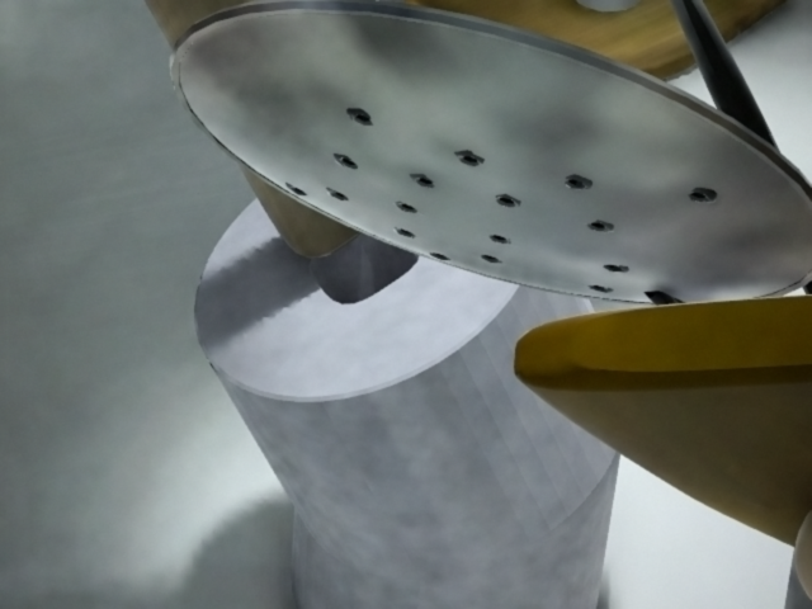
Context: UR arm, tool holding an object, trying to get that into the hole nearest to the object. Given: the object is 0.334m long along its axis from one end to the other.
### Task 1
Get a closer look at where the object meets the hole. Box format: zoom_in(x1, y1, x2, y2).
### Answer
zoom_in(120, 0, 570, 450)
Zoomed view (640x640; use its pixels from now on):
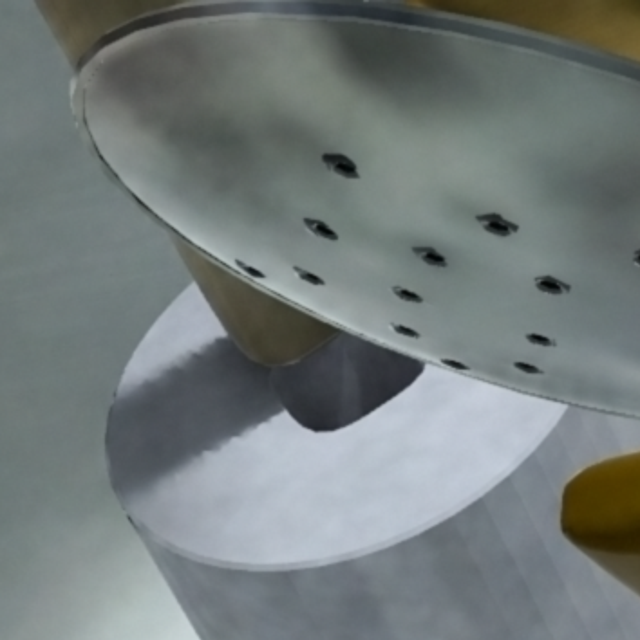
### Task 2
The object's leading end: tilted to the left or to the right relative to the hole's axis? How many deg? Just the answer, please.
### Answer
right, 1°
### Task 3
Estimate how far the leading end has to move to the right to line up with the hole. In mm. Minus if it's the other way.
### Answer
+2
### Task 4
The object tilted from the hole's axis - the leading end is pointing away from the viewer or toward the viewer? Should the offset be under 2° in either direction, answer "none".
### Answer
none
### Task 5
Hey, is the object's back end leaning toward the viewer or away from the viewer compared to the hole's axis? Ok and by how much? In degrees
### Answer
toward, 1°
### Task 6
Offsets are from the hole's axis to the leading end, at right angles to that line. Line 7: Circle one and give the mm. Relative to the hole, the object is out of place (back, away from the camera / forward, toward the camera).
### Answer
Back, away from the camera, 8 mm
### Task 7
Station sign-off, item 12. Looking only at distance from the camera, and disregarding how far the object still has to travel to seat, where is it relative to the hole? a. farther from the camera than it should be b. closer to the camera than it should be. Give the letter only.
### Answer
a
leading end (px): (301, 320)
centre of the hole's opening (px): (347, 367)
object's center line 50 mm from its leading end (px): (147, 46)
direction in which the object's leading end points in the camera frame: [0.36, 0.66, 0.66]
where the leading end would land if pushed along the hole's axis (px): (312, 340)
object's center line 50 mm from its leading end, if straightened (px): (152, 40)
